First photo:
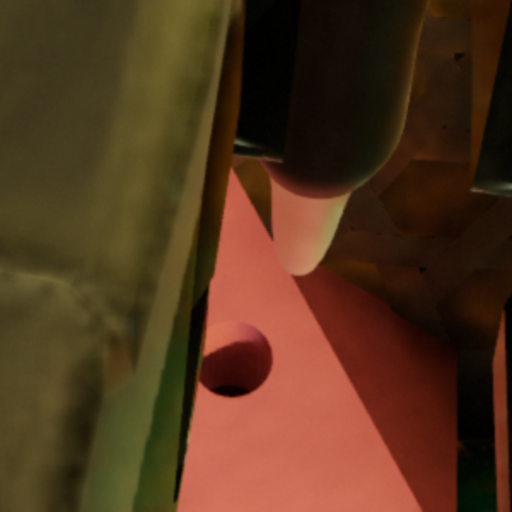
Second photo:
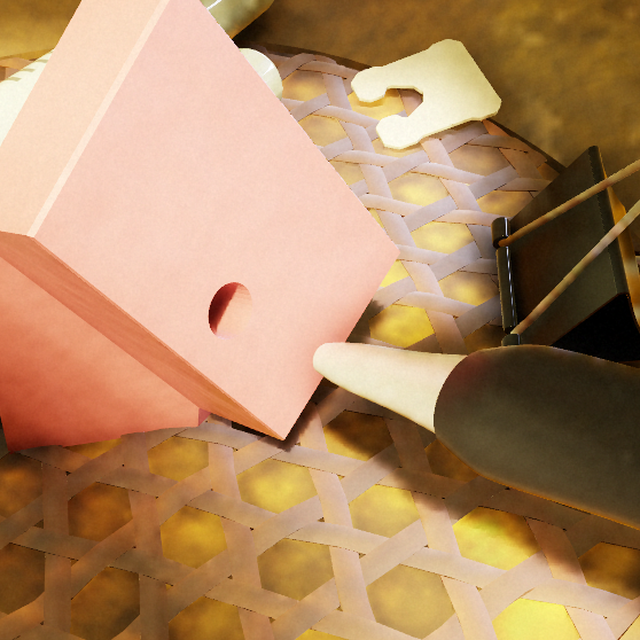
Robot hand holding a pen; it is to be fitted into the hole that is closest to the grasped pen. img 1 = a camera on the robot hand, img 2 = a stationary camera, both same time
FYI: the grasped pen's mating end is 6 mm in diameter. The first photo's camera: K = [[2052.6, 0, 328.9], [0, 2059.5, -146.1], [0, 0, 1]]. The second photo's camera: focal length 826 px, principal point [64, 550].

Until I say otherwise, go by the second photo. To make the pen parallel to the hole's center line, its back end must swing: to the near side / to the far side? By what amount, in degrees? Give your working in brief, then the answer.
If it were straight, the pen would be seen about 47° from end-on
It's seen about 46° from end-on
Its back end leans 47 - 46 = 1° to the near side, so its leading end points to the far side
Answer: 1 deg to the far side
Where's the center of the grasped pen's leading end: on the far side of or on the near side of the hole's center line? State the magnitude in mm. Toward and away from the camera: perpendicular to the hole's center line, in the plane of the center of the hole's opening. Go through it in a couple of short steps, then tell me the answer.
The second photo: leading end at [322, 357], hole at [230, 311]
The first photo: leading end at [297, 259], hole at [232, 358]
Let g be the gap along the axis, d the offset away from the second photo's camera, and s the offset downward in the second photo
s ≈ 2.4 mm
In the second photo it looks 9.9 mm out along the axis: 0.65 g + 0.76 d - 0.01 s = 9.9
In the first photo it looks 4.5 mm across the axis (right is positive): -0.76 d + 0.64 s = 4.5
Solving: g = 19.8 mm, d = -3.9 mm
Answer: 3.9 mm to the near side
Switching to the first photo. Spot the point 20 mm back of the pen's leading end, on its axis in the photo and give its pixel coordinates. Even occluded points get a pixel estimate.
[321, 124]
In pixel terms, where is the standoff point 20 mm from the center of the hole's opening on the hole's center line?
[238, 246]
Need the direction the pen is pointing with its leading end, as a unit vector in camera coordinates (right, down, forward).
[-0.09, 0.61, 0.79]
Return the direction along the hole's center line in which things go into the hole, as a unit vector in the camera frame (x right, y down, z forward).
[-0.06, 0.61, 0.79]
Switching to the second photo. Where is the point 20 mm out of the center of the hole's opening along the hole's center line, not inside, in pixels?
[358, 340]
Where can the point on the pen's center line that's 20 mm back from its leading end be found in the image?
[498, 409]
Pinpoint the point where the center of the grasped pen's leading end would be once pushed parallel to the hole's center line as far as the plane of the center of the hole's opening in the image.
[200, 325]
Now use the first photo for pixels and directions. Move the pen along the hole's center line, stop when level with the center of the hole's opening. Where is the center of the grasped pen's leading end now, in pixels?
[286, 368]
